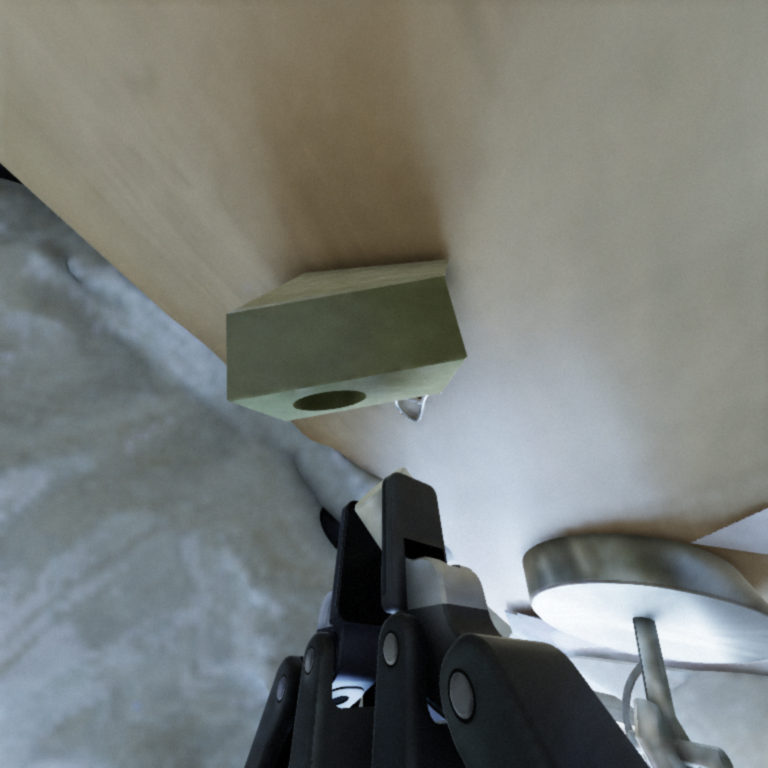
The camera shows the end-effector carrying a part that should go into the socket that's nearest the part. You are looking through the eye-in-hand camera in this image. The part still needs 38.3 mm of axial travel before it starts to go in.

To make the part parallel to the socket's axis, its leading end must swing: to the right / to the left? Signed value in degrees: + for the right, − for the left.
+27

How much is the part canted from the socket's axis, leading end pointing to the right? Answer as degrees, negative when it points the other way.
-27

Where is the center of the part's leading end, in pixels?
(379, 486)

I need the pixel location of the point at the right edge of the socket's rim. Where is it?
(366, 396)

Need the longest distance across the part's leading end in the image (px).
66

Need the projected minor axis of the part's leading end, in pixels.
6

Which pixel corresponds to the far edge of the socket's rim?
(334, 409)

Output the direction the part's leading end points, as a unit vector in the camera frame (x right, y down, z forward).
[-0.60, -0.77, 0.20]

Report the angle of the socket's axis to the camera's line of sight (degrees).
76

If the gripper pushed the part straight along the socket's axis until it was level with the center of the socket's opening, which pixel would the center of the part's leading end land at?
(364, 396)

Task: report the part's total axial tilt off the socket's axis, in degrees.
27
